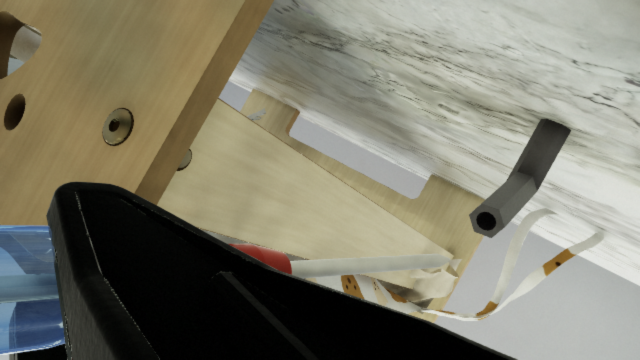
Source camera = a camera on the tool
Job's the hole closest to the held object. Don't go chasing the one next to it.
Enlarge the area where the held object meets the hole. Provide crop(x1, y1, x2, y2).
crop(350, 180, 530, 360)
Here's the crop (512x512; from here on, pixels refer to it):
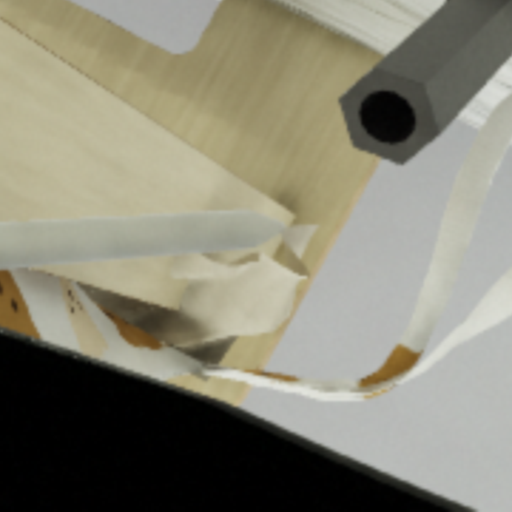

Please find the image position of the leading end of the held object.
x=281, y=226

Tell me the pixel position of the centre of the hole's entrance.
x=387, y=117

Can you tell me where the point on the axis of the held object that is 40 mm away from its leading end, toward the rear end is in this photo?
x=89, y=239

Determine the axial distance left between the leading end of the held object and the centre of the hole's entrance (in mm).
34 mm

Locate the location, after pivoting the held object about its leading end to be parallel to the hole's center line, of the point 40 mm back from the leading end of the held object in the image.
x=135, y=371

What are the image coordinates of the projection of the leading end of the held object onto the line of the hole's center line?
x=296, y=206

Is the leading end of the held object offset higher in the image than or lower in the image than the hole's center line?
Lower

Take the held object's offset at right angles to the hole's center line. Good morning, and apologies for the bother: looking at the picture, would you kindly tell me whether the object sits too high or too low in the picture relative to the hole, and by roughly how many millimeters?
Too low, by 3 mm

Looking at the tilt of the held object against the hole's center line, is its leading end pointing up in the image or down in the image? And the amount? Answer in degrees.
Down, 18°

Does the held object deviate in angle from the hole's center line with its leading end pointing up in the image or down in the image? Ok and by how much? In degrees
Down, 18°

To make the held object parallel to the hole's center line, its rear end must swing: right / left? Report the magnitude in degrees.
Right, 11°
